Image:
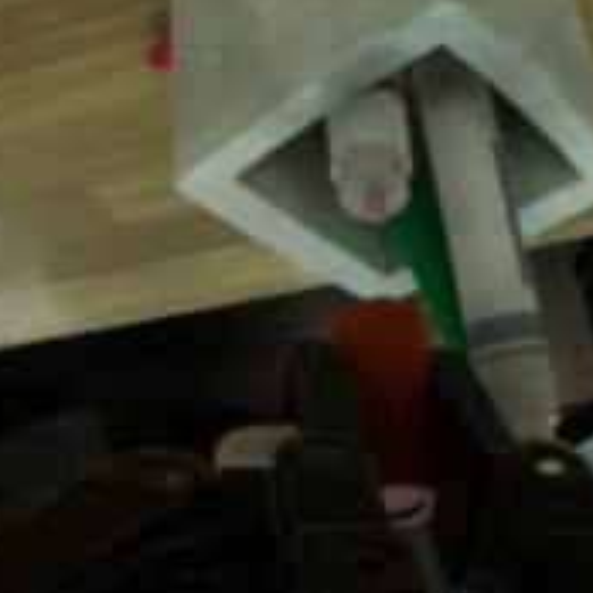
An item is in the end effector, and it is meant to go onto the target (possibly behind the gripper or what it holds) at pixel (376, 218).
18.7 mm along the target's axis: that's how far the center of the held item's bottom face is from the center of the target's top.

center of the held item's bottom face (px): (377, 326)
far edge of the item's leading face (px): (380, 355)
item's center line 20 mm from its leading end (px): (387, 431)
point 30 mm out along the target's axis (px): (397, 376)
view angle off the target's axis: 54 degrees
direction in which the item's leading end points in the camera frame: [0.02, -0.80, 0.60]
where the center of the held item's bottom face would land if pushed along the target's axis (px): (365, 232)
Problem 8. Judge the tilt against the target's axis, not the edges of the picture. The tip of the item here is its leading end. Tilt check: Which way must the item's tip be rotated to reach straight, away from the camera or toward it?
The tip must be rotated 7° toward the camera.
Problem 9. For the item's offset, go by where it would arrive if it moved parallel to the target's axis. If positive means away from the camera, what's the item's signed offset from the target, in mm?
+3.6 mm
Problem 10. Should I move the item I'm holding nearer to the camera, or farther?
I should move it nearer.
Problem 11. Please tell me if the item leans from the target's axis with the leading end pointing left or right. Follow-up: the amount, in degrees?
0 degrees
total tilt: 7 degrees
